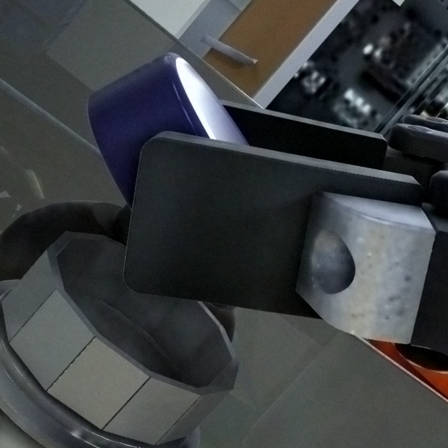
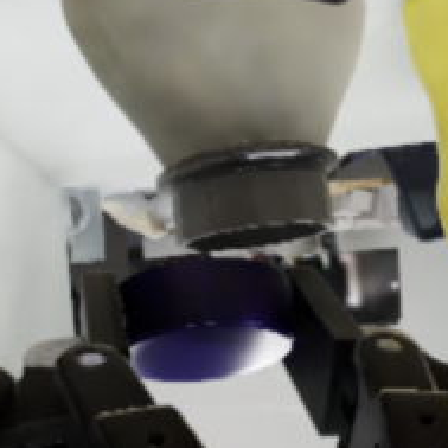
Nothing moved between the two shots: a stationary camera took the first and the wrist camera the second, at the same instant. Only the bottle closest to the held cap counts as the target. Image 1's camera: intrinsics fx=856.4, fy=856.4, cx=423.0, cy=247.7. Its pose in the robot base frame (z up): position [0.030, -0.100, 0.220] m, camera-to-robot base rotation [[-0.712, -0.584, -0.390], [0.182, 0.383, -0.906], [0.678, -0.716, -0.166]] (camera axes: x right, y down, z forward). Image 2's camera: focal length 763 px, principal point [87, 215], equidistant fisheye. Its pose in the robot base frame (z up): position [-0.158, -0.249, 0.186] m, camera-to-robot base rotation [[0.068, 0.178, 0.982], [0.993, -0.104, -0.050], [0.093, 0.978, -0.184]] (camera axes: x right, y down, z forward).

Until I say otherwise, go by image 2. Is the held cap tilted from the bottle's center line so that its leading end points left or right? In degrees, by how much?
0°
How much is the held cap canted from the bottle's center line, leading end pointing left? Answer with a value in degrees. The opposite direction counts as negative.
0
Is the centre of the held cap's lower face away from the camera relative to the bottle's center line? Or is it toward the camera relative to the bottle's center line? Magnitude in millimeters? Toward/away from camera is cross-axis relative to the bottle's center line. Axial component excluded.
Away, 4.8 mm
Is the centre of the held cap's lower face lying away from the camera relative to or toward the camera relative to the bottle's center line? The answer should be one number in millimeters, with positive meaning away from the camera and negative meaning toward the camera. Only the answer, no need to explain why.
4.8
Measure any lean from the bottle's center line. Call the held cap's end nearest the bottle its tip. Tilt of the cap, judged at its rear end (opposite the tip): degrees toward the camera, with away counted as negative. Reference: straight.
19°
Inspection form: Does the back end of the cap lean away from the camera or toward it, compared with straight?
The back end leans 19° toward the camera.
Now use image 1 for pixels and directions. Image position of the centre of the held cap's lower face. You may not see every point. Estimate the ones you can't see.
[165, 203]
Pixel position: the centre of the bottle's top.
[150, 309]
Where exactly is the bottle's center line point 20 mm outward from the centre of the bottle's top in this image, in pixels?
[234, 214]
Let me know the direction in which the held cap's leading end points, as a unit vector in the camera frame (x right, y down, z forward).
[-0.86, 0.51, 0.00]
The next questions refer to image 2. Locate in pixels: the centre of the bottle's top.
[256, 238]
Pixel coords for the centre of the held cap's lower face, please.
[199, 296]
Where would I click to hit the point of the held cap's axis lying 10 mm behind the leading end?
[203, 338]
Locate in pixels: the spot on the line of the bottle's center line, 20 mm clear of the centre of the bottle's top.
[267, 330]
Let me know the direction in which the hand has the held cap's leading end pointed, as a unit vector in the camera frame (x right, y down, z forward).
[-0.03, -0.87, 0.48]
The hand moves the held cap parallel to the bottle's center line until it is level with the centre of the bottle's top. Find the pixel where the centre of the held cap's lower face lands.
[193, 248]
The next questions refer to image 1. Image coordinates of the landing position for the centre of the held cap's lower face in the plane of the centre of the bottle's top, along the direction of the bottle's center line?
[125, 250]
